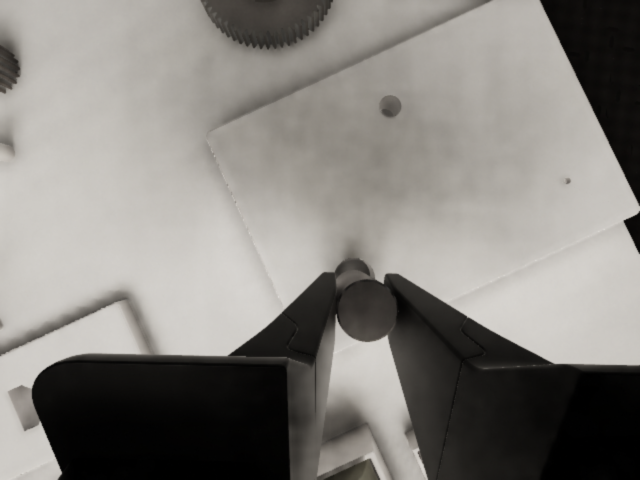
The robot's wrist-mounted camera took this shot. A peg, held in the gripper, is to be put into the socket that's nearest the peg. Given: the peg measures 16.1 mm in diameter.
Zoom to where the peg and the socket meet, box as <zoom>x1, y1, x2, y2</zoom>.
<zoom>280, 250, 380, 350</zoom>
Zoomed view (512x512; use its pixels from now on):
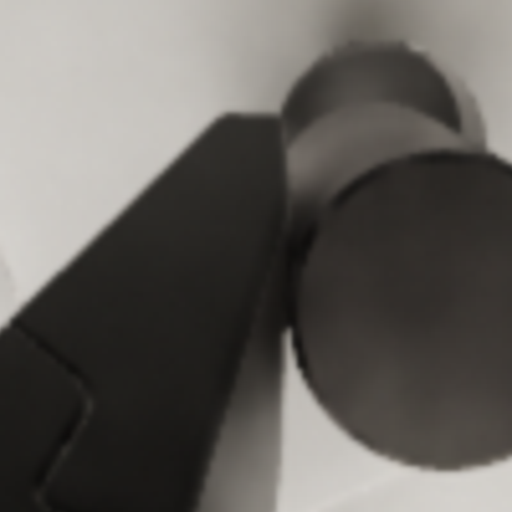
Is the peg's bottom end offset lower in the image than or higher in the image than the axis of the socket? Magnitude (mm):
Lower, 4 mm
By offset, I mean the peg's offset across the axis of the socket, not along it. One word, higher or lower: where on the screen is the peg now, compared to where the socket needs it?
lower
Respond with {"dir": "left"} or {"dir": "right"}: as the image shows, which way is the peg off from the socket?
{"dir": "left"}
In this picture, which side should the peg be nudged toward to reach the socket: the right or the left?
It should be nudged toward the right.
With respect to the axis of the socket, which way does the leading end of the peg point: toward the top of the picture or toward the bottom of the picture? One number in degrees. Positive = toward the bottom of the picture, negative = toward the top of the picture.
+0.9
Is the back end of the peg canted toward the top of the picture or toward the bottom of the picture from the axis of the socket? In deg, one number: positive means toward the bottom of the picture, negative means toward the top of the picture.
-0.9
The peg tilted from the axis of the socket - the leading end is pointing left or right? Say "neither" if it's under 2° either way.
neither
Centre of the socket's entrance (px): [380, 146]
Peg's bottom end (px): [375, 204]
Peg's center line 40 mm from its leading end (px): [428, 283]
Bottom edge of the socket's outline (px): [380, 252]
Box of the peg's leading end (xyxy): [273, 102, 477, 307]
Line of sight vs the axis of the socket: 7.4°
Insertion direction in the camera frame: [0.01, 0.02, 1.00]
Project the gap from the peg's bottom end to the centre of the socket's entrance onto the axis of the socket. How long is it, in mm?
Can't tell exactly from nearly end-on: about 0 to 11 mm. A side view would settle it.
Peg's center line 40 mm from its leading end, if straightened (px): [439, 295]
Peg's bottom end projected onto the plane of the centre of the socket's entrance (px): [372, 200]
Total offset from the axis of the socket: 4 mm
